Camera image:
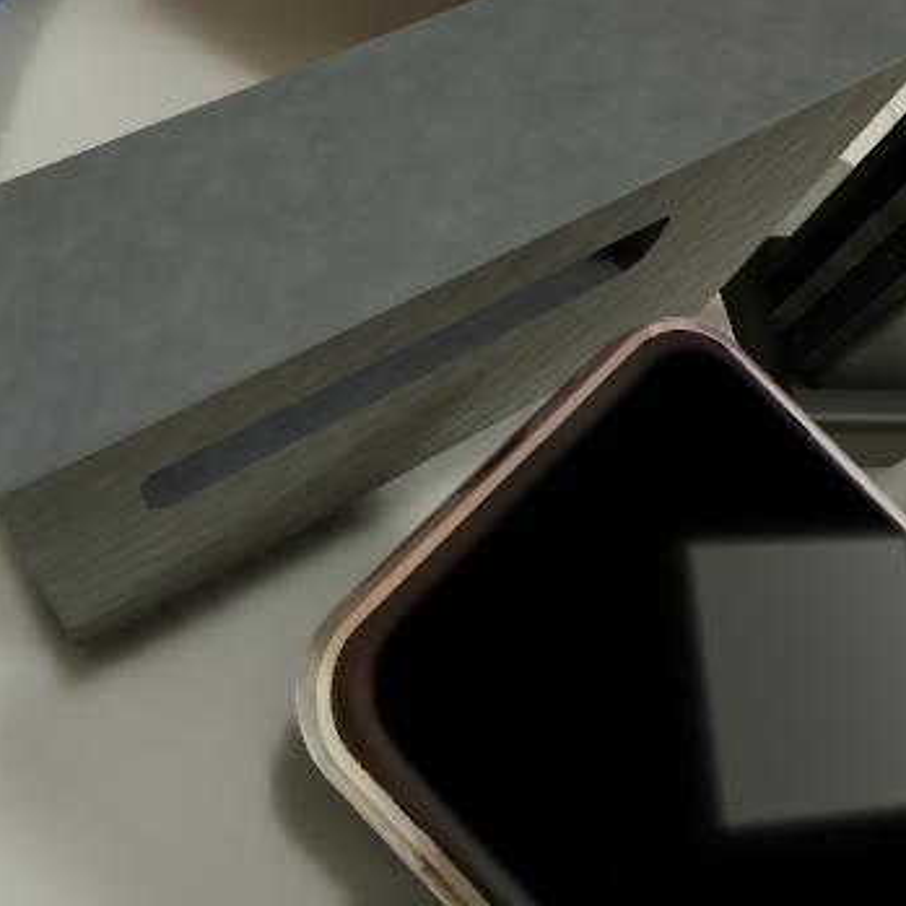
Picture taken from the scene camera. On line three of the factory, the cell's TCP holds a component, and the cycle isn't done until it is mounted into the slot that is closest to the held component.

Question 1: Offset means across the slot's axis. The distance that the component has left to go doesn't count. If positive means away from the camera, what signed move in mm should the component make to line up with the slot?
+2.0 mm
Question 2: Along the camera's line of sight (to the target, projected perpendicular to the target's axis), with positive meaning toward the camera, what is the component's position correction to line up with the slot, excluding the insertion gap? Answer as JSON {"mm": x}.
{"mm": -2.0}
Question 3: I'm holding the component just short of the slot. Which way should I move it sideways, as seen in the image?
Right.
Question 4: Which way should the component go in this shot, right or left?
It should go right.
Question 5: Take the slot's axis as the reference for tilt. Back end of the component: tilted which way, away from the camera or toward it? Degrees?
Away from the camera, 12.3°
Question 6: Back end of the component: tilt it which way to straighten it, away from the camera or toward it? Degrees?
Toward the camera, 12.3°
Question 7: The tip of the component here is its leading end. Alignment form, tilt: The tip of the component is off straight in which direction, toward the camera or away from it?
The tip is off straight by 12.3° toward the camera.
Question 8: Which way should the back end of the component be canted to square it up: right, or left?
It should be canted left.
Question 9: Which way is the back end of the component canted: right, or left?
It's canted right.
